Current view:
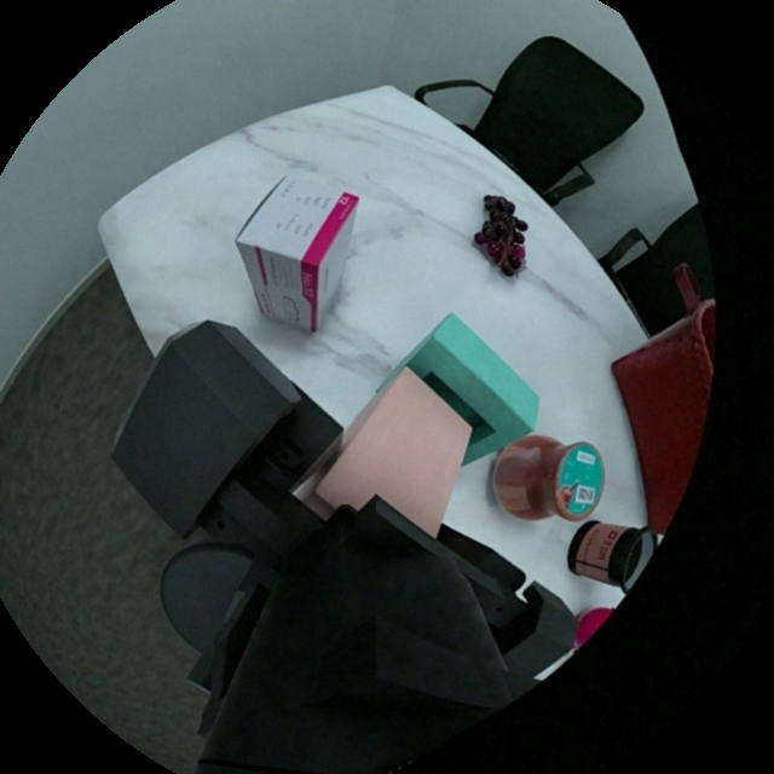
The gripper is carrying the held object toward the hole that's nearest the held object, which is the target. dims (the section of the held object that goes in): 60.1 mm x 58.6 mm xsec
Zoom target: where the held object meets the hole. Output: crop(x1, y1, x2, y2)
crop(300, 280, 550, 530)
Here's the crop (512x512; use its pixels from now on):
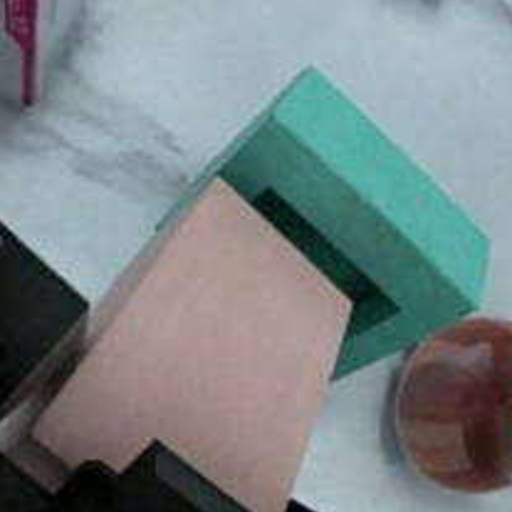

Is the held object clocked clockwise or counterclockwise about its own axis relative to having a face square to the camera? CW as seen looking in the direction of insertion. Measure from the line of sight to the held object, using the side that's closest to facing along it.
Clockwise

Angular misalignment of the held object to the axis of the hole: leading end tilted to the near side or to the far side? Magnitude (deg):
Far side, 8°

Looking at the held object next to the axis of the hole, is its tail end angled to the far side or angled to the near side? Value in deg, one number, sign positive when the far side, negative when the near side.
-8

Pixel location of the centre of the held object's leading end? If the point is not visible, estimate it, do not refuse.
(232, 285)

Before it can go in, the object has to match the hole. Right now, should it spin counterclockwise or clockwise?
counterclockwise

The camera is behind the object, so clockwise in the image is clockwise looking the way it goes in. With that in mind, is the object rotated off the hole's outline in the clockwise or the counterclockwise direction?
It's rotated off in the clockwise direction.

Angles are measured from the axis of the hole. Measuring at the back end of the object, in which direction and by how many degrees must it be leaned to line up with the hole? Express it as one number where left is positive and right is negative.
+2°

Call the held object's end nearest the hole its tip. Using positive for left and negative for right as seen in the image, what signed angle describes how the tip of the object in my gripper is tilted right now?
2°

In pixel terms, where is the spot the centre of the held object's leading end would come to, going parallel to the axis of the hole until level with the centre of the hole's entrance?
(245, 264)

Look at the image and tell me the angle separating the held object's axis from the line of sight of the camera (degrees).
43°

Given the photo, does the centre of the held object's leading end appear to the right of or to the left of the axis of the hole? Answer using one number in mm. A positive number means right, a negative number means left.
-16

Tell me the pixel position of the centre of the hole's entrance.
(284, 288)

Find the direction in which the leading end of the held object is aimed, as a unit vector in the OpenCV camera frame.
[0.39, -0.52, 0.76]

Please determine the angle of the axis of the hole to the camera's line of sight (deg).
48°

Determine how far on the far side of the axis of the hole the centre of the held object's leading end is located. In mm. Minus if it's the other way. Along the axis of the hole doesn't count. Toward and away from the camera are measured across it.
-1

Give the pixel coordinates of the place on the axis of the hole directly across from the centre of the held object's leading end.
(272, 310)
